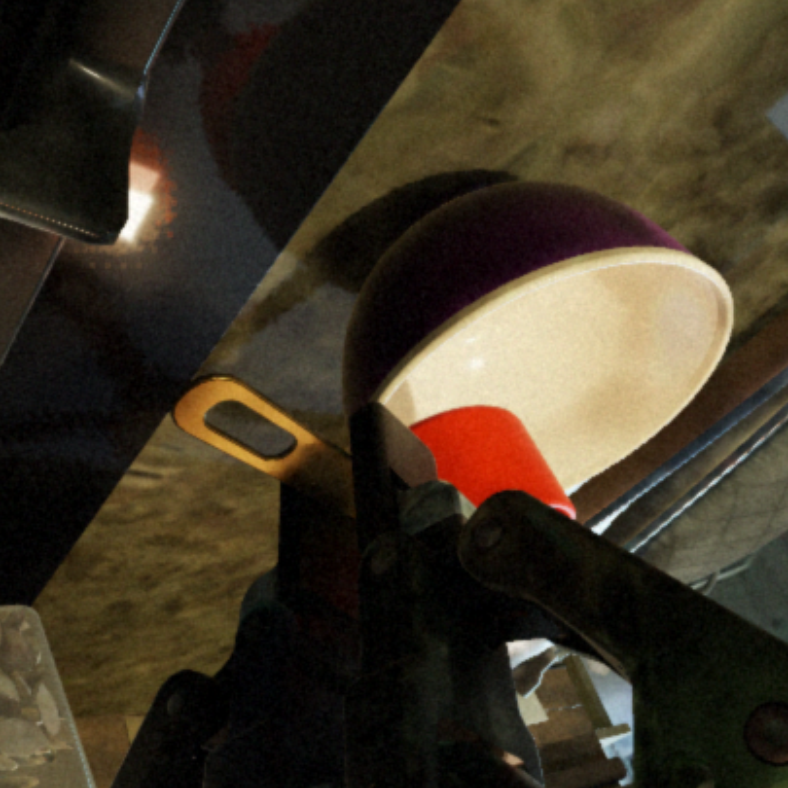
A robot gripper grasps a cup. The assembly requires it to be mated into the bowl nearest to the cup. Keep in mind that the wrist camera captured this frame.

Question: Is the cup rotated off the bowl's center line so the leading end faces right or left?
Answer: Left
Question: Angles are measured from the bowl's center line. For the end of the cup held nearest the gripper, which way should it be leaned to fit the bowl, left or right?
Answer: left
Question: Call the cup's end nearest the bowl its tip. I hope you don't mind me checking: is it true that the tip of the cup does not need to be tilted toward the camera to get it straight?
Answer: Yes
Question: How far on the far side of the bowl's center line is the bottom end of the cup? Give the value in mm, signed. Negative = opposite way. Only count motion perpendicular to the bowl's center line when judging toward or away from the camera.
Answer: -13
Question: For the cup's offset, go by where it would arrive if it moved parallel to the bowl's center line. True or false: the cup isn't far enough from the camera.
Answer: True
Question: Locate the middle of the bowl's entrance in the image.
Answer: (545, 415)
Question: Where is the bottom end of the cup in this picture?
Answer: (431, 461)
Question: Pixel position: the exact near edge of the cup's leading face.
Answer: (405, 423)
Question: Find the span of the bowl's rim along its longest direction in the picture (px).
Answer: 404
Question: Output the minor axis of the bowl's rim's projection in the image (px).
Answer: 190
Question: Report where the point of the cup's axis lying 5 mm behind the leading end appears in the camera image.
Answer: (439, 476)
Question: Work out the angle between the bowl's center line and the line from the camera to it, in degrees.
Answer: 62
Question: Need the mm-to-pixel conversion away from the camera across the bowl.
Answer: 1.7
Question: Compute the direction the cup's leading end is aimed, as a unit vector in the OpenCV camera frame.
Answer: [-0.40, -0.82, 0.41]
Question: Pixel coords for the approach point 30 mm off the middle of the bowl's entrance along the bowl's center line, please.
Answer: (593, 503)
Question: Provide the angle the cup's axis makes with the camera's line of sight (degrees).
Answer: 64
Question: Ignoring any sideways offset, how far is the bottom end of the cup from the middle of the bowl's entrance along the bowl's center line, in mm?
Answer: 4 mm
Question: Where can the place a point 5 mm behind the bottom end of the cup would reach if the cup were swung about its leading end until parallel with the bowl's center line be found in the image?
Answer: (438, 476)
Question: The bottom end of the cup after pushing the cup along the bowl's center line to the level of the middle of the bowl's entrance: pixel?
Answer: (427, 450)
